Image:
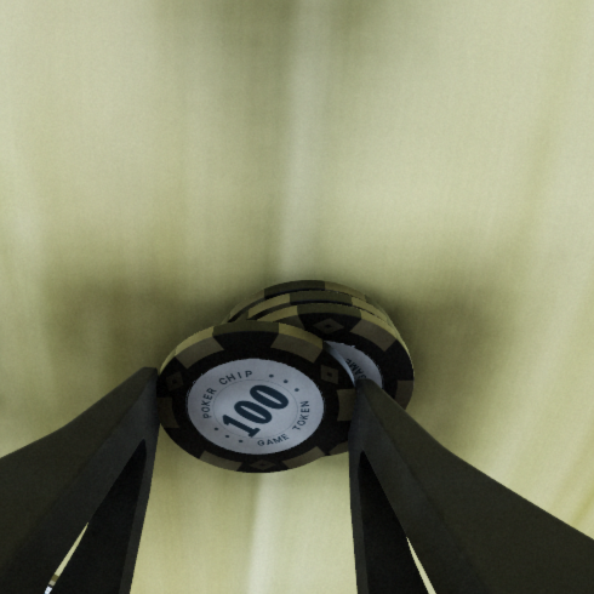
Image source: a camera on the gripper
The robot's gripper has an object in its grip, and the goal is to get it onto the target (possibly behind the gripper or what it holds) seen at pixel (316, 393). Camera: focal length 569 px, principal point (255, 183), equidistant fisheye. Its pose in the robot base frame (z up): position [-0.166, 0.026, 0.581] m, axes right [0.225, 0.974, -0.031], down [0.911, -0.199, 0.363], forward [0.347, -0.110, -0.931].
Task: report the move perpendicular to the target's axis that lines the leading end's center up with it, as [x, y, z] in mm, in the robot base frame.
[1.6, 12.1, 0.0]
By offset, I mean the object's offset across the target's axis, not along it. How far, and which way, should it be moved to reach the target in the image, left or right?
12.2 mm right
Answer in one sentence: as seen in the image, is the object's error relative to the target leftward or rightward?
Its error is leftward.
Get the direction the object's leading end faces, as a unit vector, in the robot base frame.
[-0.01, 0.00, -1.00]
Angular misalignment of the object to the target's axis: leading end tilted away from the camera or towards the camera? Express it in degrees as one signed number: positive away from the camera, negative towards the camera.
0
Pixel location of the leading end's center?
(255, 399)
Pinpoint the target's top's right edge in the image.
(414, 387)
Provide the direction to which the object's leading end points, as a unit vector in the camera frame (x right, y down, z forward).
[0.03, -0.37, 0.93]
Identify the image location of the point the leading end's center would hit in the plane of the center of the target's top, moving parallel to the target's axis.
(255, 397)
